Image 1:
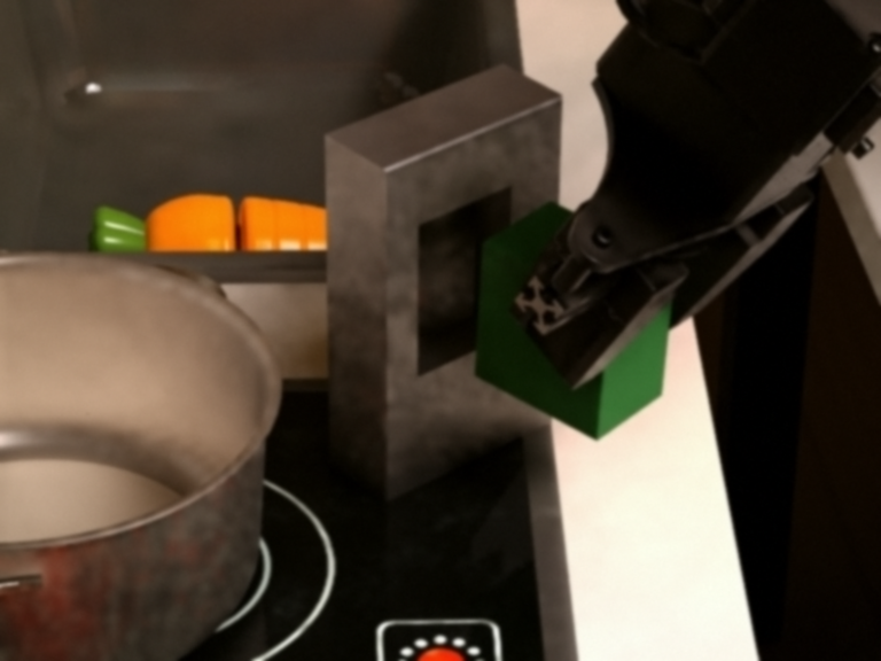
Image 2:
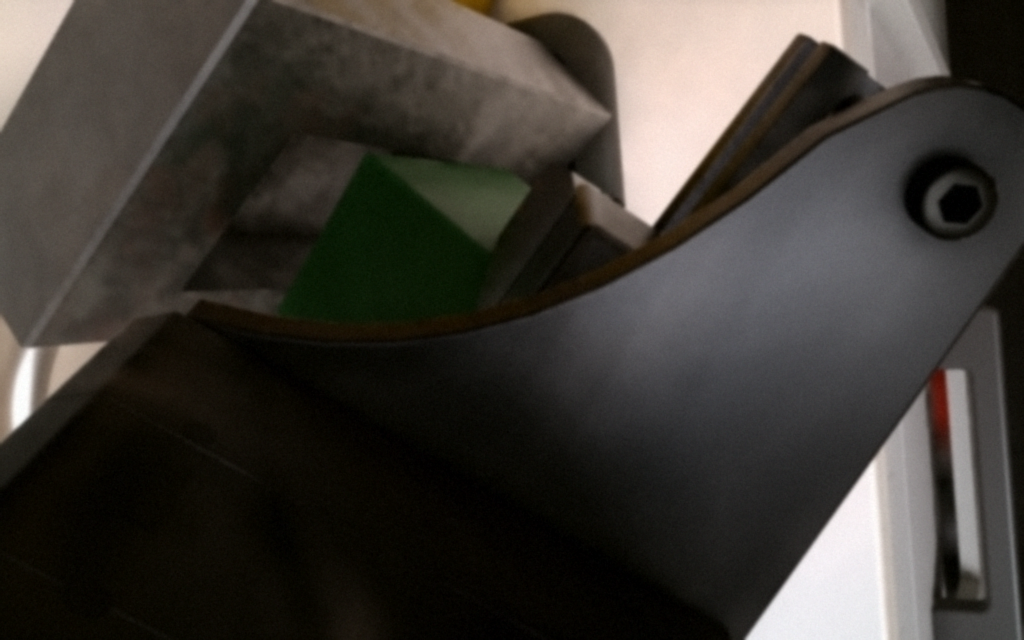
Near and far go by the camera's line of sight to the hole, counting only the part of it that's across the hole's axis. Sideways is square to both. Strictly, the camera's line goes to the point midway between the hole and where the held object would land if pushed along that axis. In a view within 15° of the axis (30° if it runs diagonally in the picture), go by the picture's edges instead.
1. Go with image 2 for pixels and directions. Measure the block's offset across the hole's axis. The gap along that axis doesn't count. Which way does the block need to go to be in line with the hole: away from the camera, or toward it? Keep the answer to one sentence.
It needs to go away from the camera.
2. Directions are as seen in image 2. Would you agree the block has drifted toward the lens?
Yes
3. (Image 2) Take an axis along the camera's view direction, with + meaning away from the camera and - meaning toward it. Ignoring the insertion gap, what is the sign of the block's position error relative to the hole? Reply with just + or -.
-
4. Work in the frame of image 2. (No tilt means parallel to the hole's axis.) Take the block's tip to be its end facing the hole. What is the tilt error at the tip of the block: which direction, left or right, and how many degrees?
Left, 9°
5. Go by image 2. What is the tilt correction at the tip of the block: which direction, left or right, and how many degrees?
Right, 9°
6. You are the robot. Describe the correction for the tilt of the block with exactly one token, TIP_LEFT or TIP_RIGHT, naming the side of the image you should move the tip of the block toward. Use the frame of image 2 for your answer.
TIP_RIGHT
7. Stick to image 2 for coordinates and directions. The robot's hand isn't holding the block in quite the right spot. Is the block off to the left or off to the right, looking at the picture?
It's off to the right.
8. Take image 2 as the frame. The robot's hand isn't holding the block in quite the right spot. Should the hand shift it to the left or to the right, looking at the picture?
It should shift it to the left.
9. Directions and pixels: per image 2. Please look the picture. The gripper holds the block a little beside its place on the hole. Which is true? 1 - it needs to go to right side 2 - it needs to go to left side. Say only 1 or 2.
2
